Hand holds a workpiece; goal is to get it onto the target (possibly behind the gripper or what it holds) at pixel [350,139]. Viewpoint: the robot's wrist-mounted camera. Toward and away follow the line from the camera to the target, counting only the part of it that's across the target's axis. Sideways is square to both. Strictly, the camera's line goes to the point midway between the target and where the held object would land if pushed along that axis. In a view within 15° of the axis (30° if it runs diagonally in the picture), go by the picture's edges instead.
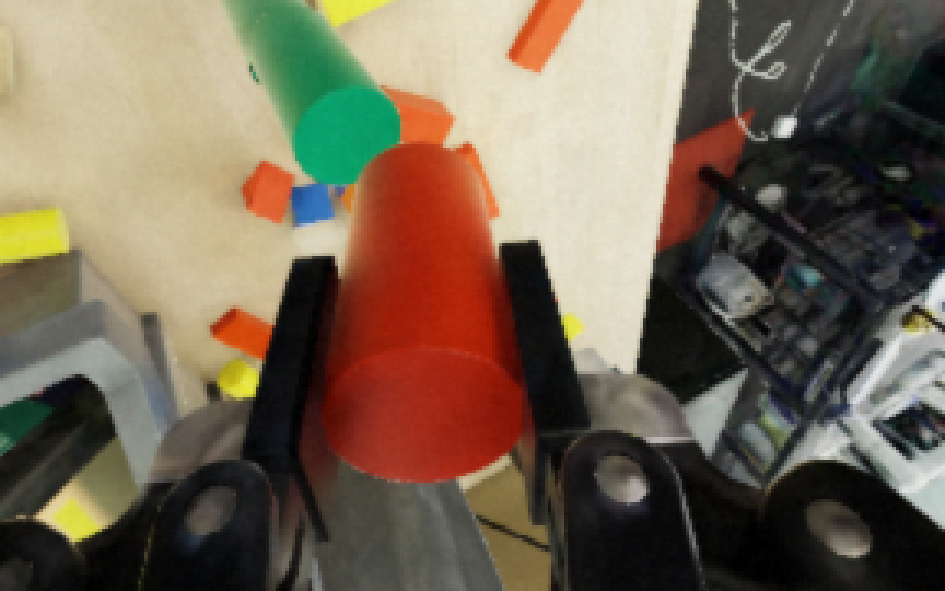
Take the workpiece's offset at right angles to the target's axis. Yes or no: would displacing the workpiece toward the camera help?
Yes

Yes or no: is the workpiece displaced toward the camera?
No

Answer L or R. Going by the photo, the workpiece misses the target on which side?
R

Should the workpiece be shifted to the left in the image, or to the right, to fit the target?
It should be shifted to the left.

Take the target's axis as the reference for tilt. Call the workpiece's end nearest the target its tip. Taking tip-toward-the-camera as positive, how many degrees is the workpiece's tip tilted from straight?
-17 degrees

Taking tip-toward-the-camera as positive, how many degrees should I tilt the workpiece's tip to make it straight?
17 degrees

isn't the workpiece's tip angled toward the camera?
no

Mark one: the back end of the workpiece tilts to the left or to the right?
left
